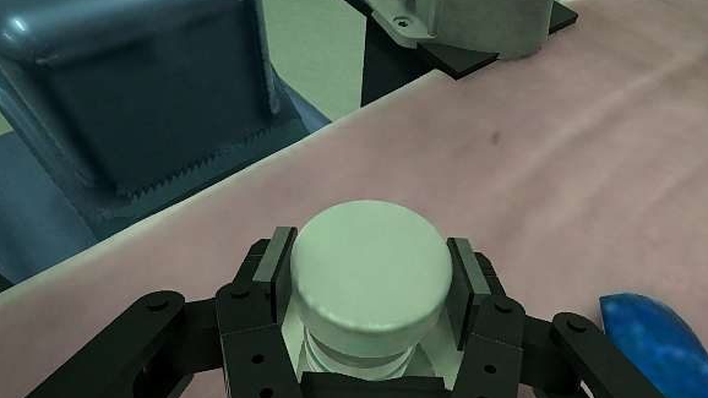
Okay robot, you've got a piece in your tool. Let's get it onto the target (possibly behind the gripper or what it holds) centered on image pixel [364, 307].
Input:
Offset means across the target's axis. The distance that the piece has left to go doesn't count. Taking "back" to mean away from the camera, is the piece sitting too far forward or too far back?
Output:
too far back
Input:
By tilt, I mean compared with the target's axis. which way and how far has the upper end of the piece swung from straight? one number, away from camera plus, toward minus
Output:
+8°
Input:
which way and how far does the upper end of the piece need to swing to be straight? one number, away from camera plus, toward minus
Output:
-8°
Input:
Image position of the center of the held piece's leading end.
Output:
[369, 286]
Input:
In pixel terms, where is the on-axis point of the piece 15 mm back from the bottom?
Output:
[372, 262]
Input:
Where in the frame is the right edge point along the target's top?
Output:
[423, 316]
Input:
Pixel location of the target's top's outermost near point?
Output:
[355, 368]
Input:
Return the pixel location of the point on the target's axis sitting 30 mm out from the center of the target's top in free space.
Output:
[370, 270]
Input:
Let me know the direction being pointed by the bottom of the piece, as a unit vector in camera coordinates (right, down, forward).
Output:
[-0.11, 0.69, 0.71]
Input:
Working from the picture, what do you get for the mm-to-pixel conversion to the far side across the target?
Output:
2.4
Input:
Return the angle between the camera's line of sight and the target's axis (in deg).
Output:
23°
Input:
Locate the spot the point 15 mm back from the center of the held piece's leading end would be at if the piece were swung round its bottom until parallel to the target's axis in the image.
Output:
[372, 267]
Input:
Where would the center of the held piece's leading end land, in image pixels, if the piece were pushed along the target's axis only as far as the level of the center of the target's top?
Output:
[367, 297]
